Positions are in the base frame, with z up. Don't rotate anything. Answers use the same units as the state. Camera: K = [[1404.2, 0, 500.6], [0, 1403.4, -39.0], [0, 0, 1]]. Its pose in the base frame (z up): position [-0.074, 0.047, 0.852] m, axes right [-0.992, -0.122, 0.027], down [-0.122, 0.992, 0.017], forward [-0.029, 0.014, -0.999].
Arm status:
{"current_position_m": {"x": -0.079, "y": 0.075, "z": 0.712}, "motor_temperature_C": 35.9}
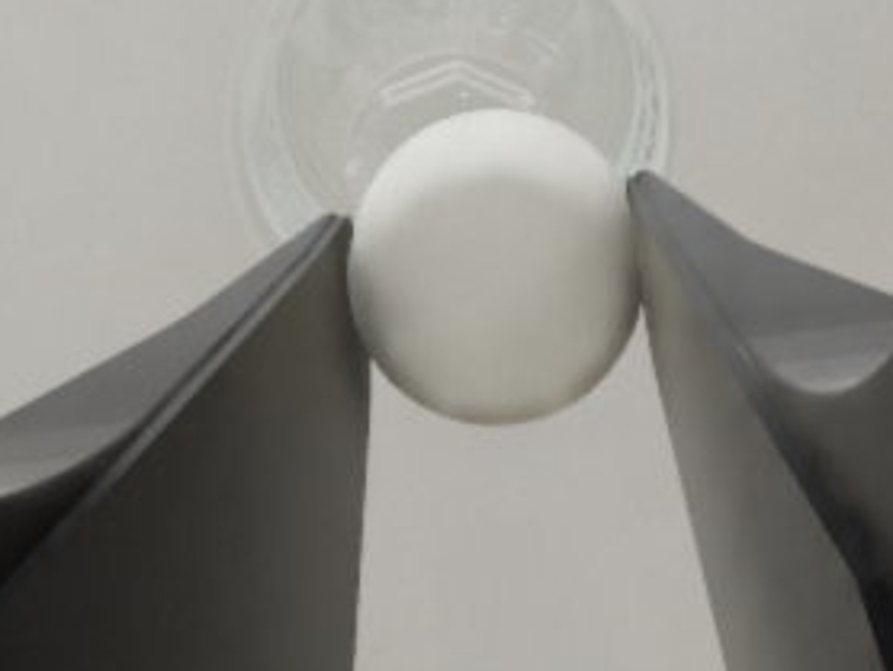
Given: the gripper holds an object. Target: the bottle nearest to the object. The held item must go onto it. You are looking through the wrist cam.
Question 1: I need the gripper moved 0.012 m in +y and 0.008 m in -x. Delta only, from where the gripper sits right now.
{"x": -0.008, "y": 0.012, "z": 0.000}
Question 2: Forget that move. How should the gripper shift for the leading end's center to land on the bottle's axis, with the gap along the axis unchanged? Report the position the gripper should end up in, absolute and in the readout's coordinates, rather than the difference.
{"x": -0.074, "y": 0.070, "z": 0.712}
